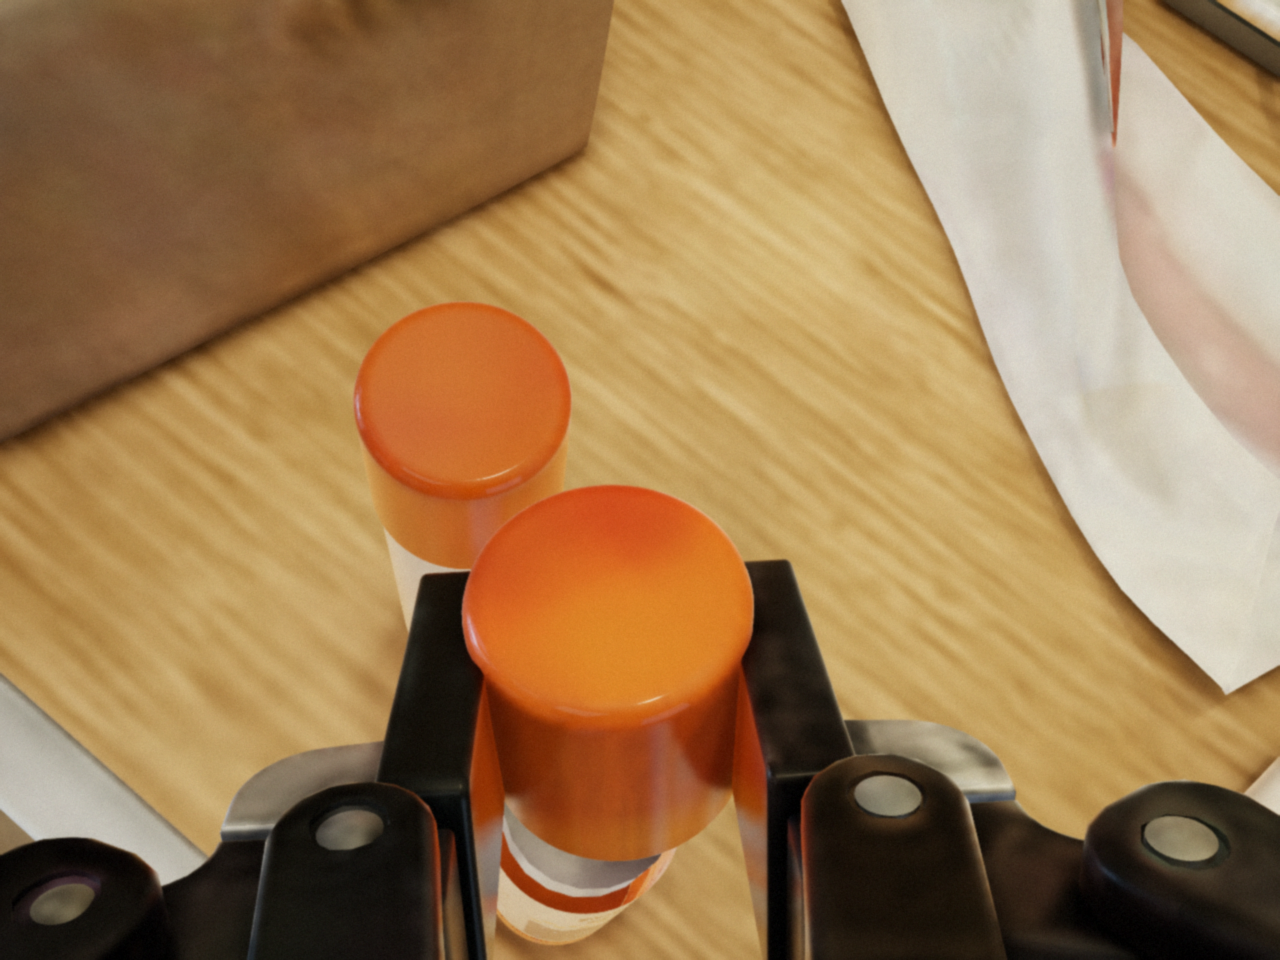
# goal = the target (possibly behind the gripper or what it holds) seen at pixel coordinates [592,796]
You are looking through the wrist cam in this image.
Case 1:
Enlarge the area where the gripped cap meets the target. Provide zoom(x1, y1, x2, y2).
zoom(350, 490, 820, 960)
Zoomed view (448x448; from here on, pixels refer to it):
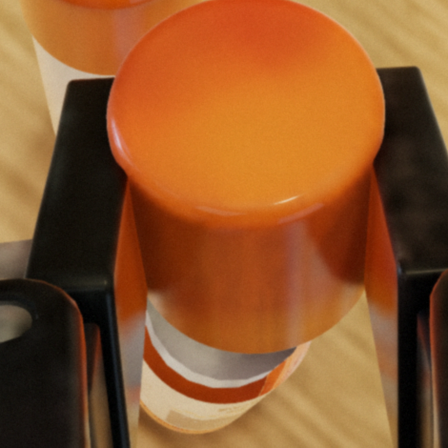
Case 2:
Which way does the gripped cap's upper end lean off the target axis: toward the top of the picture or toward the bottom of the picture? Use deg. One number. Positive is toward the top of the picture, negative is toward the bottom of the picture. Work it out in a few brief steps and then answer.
Leading end at [255, 240]
20 mm back along its center line: [249, 141]
If it were straight, that would be at [274, 200]
The difference has a component of 61.2 px toward the top of the picture
At about 10.17 px/mm, that's 61.2 / 10.17 = 6.0 mm
Its upper end leans asin(6.0 / 20) = 17° that way, so its leading end points toward the bottom of the picture
Answer: +17
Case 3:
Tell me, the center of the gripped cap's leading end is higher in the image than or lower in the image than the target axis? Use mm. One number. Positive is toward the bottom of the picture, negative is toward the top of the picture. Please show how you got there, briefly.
Leading end at [255, 240], target at [230, 292]
Gap along the axis ≈ 23.5 mm
Pushed straight on, it lands at [238, 275]
Its miss has a component of 17.4 px toward the top of the picture
Scale that way ≈ 8.06 px/mm
Offset = 17.4 / 8.06 = 2.2 mm
Answer: -2.2
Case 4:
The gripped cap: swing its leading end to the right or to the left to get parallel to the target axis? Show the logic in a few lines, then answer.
Leading end at [255, 240]
20 mm back along its center line: [249, 141]
If it were straight, that would be at [274, 200]
The difference has a component of 23.4 px to the left
At about 10.33 px/mm, that's 23.4 / 10.33 = 2.3 mm
Its upper end leans asin(2.3 / 20) = 7° that way, so its leading end points to the right
Answer: Left
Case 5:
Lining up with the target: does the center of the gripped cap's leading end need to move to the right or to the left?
Left
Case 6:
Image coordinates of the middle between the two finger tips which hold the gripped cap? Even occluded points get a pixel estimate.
[249, 150]
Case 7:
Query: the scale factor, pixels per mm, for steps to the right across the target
8.0
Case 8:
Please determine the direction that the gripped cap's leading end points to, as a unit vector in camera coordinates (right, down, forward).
[0.01, 0.63, 0.78]
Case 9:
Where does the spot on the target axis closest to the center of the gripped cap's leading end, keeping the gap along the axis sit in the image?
[246, 259]
